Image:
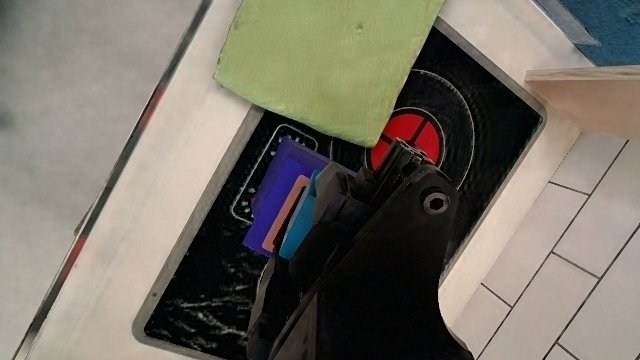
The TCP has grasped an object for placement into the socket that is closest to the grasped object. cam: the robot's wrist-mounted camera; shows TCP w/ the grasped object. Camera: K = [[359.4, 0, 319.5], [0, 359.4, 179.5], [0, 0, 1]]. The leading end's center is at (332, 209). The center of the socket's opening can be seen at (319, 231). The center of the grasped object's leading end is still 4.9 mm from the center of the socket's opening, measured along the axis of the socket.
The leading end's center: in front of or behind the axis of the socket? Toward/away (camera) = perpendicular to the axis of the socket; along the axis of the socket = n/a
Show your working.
Leading end at (332, 209), socket at (319, 231)
Gap along the axis ≈ 4.9 mm
Pushed straight in, it lands at (332, 206)
Its miss has a component of 26.3 px toward the viewer
Scale that way ≈ 1.99 px/mm
Offset = 26.3 / 1.99 = 13.2 mm
Answer: in front

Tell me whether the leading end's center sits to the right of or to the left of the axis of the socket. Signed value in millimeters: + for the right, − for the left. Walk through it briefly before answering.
Leading end at (332, 209), socket at (319, 231)
Gap along the axis ≈ 4.9 mm
Pushed straight in, it lands at (332, 206)
Its miss has a component of 10.9 px to the right
Scale that way ≈ 2.13 px/mm
Offset = 10.9 / 2.13 = 5.1 mm
Answer: 5.1

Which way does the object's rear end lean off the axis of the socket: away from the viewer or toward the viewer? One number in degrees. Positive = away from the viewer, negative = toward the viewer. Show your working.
Leading end at (332, 209)
10 mm back along its center line: (331, 219)
If it were straight, that would be at (331, 217)
The difference has a component of 2.1 px away from the viewer
At about 2.2 px/mm, that's 2.1 / 2.2 = 1.0 mm
Its rear end leans asin(1.0 / 10) = 6° that way, so its leading end points toward the viewer
Answer: 6

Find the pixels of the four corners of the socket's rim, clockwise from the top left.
(303, 184), (368, 218), (333, 275), (271, 244)

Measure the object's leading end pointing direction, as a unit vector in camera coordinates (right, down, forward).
[0.07, -0.35, 0.93]

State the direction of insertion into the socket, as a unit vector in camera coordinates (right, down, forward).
[0.04, -0.26, 0.96]

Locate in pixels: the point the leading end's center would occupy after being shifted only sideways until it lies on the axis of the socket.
(318, 235)
